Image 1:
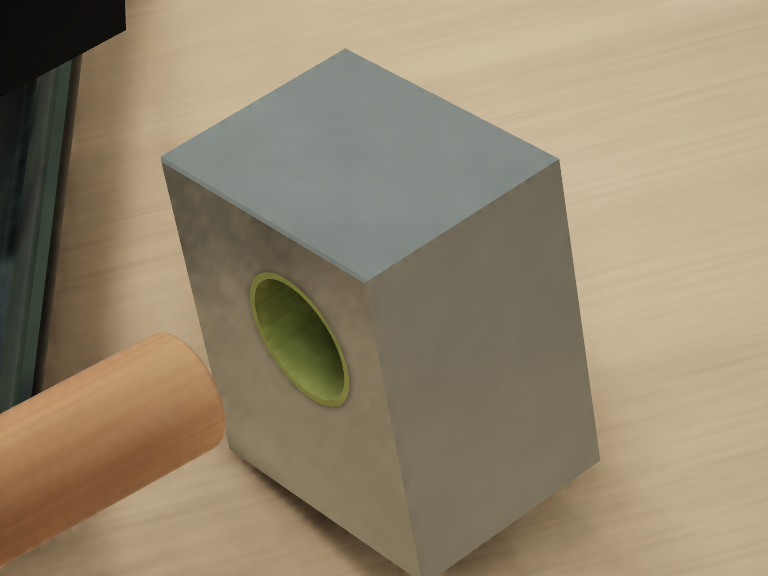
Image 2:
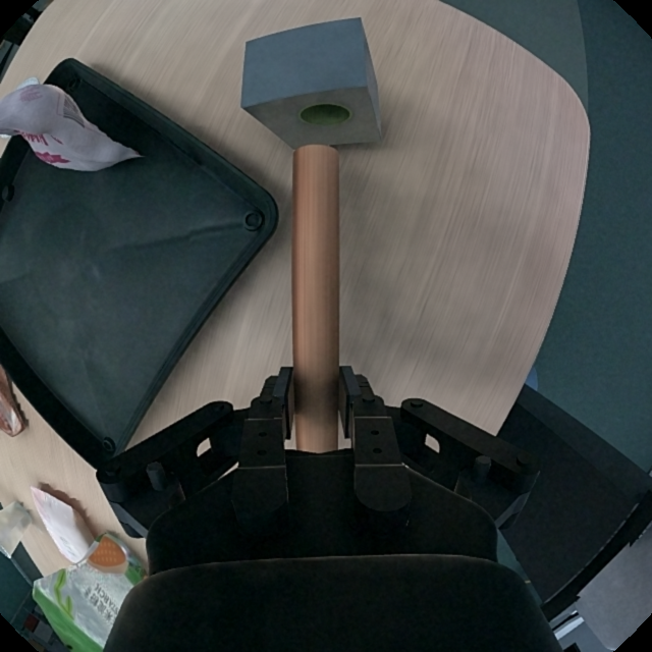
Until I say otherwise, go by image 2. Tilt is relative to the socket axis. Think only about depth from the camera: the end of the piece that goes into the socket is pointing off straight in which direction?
Away from the camera
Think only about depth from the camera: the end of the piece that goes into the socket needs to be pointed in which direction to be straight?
Toward the camera
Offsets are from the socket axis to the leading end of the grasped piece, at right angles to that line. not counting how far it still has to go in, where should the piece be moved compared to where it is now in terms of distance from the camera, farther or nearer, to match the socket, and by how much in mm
nearer, 1.7 mm
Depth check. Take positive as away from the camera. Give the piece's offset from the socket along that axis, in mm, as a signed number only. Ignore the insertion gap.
+1.7
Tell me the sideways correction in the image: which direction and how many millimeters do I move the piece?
Right, 5.0 mm
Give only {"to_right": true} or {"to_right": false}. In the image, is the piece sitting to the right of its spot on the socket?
{"to_right": false}
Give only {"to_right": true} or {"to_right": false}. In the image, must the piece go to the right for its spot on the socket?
{"to_right": true}
